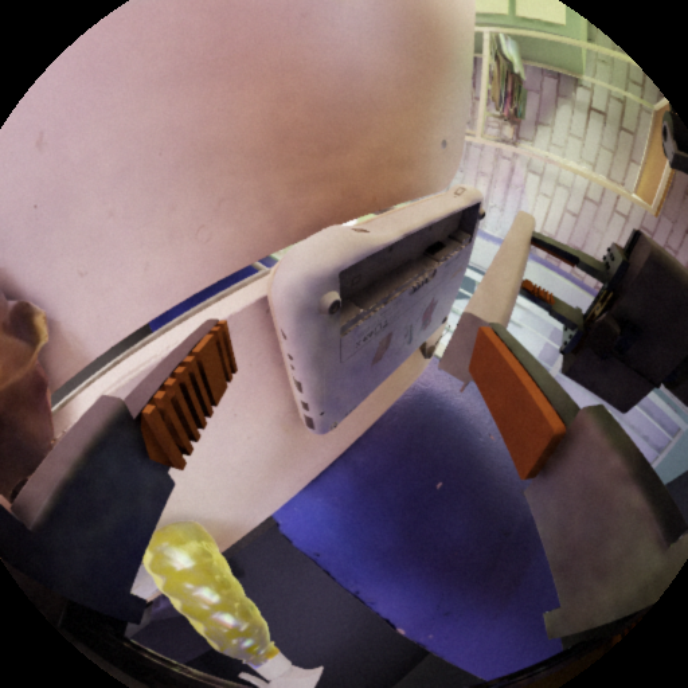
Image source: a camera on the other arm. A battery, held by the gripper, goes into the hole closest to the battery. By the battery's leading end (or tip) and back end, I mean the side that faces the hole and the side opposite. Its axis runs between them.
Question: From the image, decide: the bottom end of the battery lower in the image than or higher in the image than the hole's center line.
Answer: Higher
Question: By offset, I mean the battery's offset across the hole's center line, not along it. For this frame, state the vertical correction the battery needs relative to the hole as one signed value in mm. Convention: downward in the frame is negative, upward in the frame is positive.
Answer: -14.3 mm
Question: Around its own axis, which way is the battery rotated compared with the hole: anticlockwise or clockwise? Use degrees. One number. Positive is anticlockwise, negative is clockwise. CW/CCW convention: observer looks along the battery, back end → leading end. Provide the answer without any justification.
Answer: -1
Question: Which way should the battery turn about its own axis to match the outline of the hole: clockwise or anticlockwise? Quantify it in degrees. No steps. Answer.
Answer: Anticlockwise, 1°
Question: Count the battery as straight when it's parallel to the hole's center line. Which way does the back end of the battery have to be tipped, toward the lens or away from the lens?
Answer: Toward the lens
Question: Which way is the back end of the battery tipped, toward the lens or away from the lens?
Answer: Away from the lens
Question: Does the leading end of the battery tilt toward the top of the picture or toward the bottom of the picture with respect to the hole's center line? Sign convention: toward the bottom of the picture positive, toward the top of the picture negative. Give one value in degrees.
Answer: 0
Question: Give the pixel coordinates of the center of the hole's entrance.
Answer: [429, 250]
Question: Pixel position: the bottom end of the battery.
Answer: [495, 261]
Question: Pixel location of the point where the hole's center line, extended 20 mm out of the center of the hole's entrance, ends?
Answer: [451, 260]
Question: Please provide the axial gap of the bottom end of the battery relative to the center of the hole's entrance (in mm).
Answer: 51.2 mm
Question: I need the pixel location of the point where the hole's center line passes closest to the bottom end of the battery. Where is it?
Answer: [487, 278]
